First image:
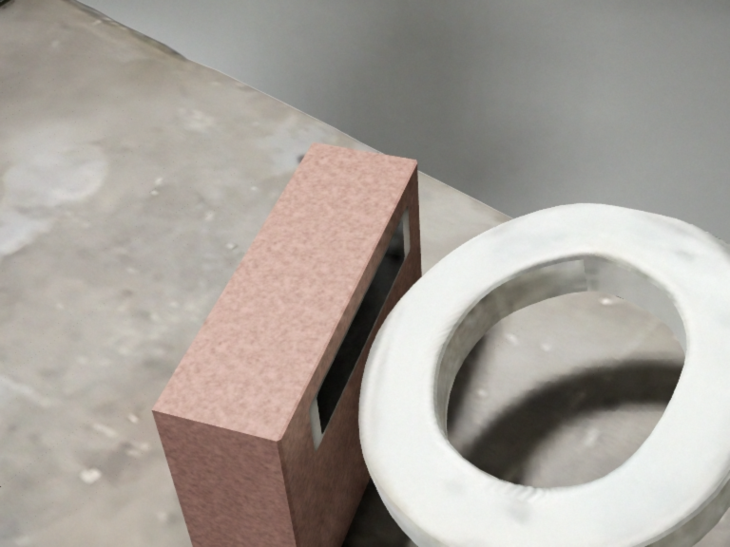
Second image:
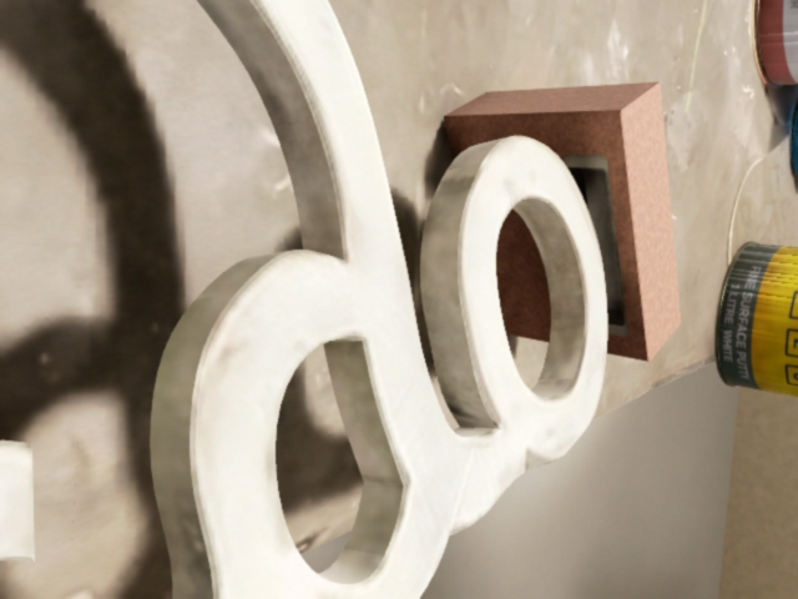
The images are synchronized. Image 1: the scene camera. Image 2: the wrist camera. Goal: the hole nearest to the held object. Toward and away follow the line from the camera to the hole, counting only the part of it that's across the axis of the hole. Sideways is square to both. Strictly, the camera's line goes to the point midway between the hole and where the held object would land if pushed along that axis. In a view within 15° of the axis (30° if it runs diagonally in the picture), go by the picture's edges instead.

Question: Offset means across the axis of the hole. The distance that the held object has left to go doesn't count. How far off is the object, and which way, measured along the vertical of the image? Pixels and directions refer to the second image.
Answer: 6 mm toward the top
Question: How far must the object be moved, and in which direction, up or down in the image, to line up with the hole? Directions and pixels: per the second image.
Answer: 6 mm down
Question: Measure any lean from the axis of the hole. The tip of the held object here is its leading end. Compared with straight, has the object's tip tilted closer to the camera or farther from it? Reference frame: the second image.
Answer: Farther from the camera.
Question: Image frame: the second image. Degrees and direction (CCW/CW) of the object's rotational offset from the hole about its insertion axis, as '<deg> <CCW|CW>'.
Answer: 10 CCW
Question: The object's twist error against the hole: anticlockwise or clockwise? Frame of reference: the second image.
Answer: The twist error is anticlockwise.
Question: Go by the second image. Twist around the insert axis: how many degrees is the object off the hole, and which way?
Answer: 10°, counterclockwise
